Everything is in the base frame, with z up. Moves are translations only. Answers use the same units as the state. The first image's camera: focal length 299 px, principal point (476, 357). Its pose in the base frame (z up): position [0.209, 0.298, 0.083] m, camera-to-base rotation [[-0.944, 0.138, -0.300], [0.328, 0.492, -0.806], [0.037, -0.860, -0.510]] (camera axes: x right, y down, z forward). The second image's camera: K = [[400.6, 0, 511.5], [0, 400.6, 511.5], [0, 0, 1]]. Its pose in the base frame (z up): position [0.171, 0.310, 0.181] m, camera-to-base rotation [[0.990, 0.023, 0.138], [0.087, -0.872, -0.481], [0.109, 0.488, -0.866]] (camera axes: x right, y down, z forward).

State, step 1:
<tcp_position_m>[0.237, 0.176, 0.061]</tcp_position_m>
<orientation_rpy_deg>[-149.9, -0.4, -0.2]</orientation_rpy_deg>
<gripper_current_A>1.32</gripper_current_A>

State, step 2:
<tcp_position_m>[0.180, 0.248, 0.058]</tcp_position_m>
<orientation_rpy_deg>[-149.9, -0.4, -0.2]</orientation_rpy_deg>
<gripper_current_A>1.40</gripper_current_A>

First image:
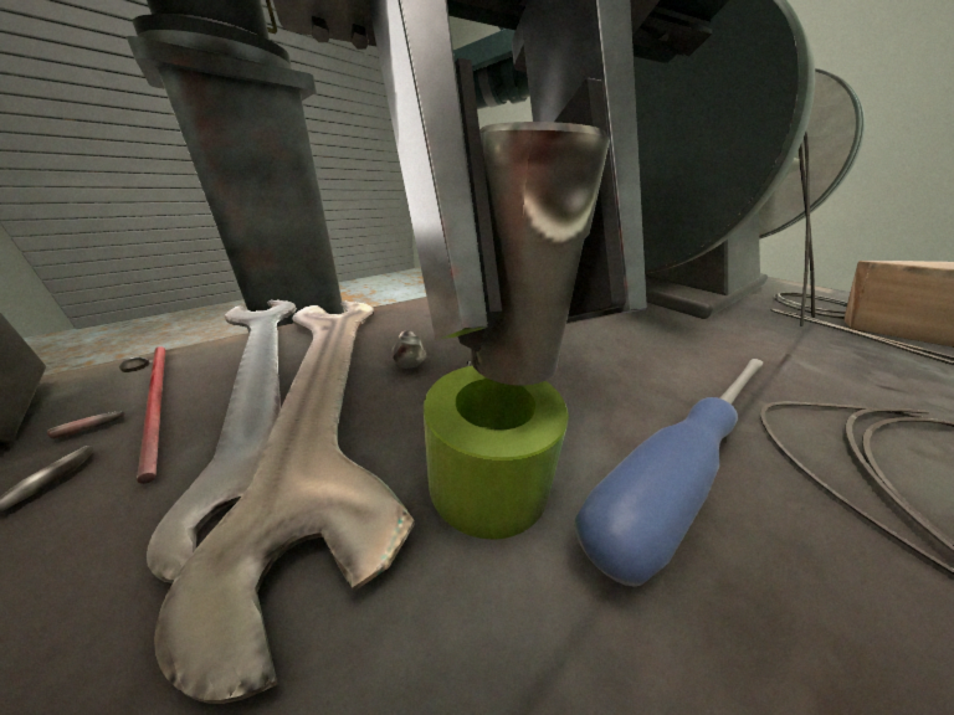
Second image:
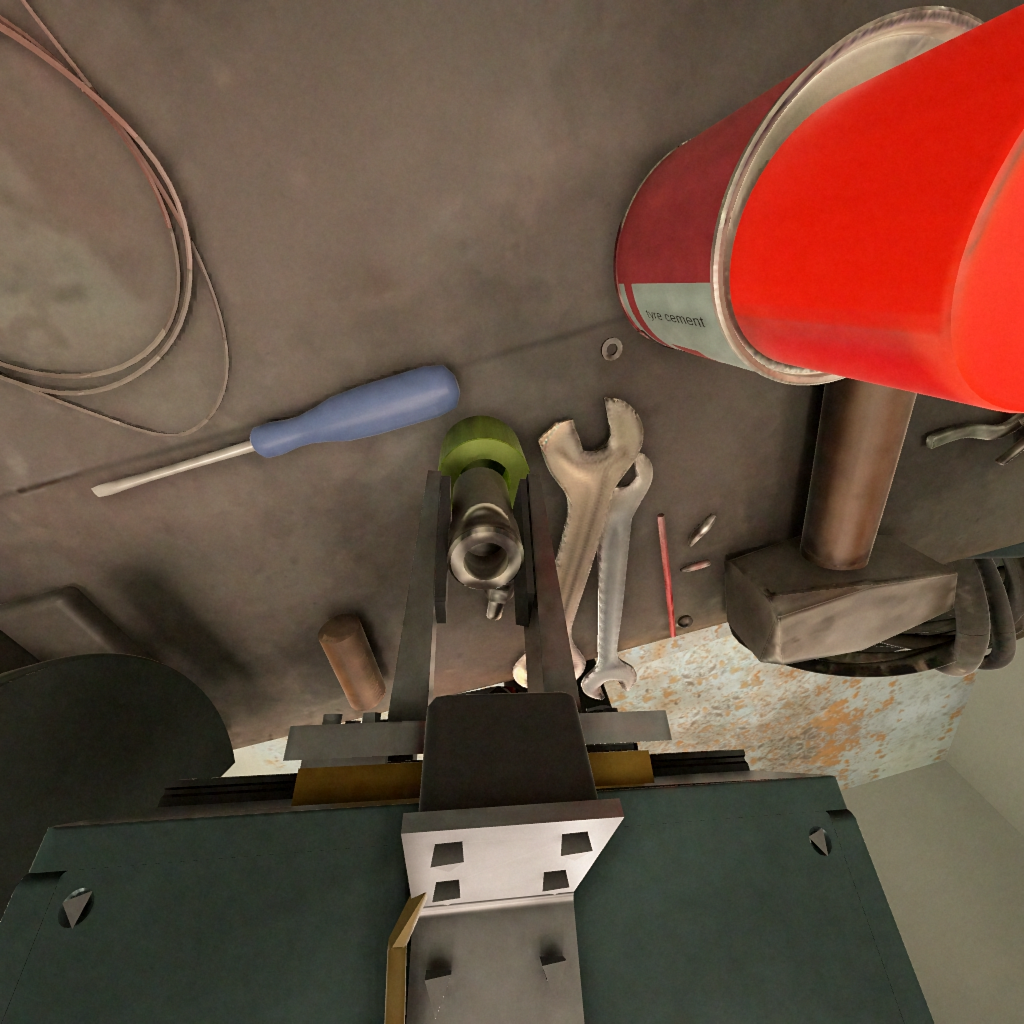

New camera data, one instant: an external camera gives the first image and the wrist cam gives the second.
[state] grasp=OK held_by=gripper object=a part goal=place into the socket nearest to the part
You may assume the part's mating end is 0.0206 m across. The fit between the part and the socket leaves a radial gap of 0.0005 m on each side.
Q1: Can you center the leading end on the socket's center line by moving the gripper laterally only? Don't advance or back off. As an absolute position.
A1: [0.182, 0.245, 0.058]

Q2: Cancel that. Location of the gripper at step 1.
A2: [0.237, 0.176, 0.061]

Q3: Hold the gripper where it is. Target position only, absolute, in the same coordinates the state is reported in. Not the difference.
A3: [0.180, 0.248, 0.058]

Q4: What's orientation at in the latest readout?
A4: [-149.9, -0.4, -0.2]
